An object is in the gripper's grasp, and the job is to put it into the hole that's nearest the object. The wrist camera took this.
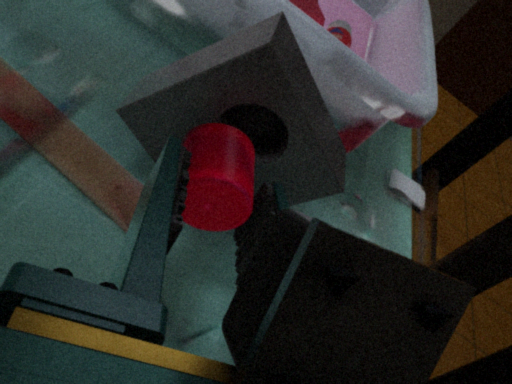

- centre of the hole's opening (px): (251, 135)
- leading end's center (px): (218, 151)
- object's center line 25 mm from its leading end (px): (210, 199)
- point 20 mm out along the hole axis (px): (241, 164)
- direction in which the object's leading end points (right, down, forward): [0.05, -0.73, 0.68]
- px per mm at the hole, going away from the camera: 2.0
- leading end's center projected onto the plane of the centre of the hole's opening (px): (227, 129)
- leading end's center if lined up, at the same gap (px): (243, 158)

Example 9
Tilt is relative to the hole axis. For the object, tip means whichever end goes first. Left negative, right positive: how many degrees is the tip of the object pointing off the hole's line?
-9°

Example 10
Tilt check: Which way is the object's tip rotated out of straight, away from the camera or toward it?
The tip is rotated 3° toward the camera.

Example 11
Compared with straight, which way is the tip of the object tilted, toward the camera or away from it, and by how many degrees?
Toward the camera, 3°

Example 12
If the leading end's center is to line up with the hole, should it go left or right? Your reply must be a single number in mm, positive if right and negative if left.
10

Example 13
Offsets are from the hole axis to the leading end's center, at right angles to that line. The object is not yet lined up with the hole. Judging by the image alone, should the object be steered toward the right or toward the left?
Toward the right
